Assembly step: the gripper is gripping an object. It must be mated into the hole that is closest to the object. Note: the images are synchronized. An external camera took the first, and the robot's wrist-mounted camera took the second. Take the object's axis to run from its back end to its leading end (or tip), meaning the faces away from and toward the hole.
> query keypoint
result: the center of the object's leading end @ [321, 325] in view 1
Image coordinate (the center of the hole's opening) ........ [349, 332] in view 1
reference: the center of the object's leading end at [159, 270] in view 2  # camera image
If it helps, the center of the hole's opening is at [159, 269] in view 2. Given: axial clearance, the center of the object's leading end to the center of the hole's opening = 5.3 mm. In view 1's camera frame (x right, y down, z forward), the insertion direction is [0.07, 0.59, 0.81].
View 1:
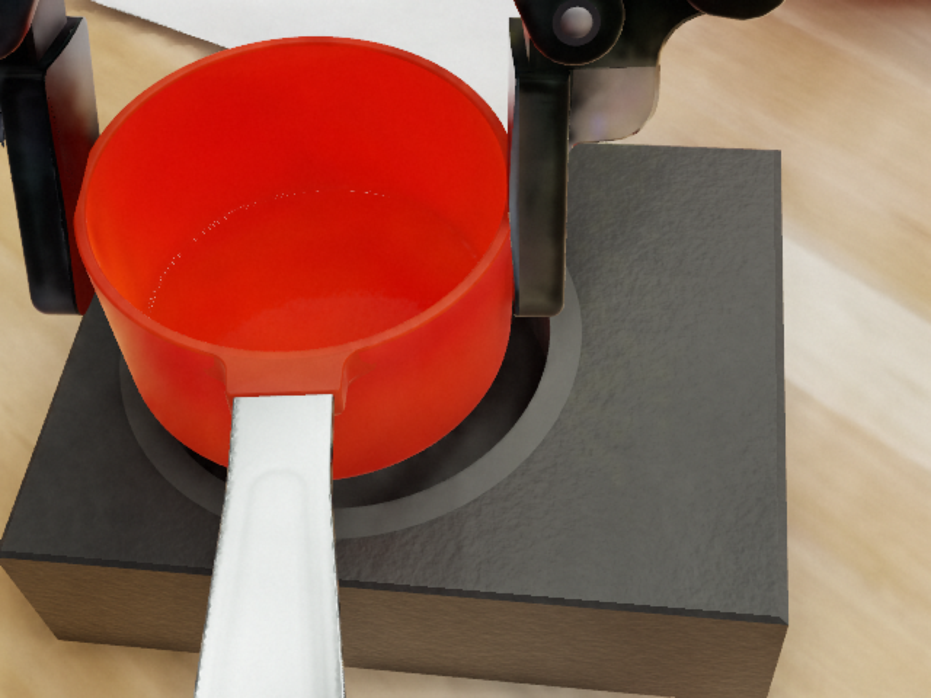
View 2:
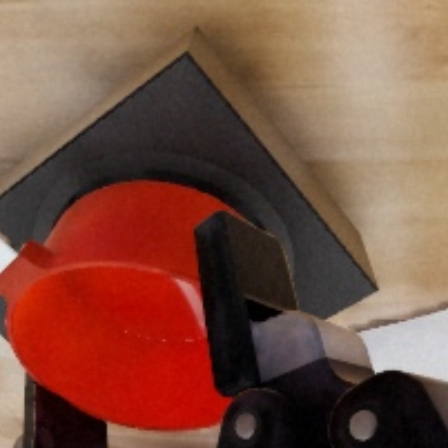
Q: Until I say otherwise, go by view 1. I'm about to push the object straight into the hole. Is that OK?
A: Not yet. Tilt the object's back end 3.0° left, pivoting on its leading end. Shift the object 4 mm right. Then slide it straight in.
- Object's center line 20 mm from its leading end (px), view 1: [307, 242]
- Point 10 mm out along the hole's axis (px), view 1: [340, 294]
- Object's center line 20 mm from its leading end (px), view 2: [146, 323]
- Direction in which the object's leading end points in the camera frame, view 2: [0.11, -0.37, 0.92]
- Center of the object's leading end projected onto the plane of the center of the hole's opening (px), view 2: [162, 258]
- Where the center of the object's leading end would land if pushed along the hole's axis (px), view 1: [326, 344]
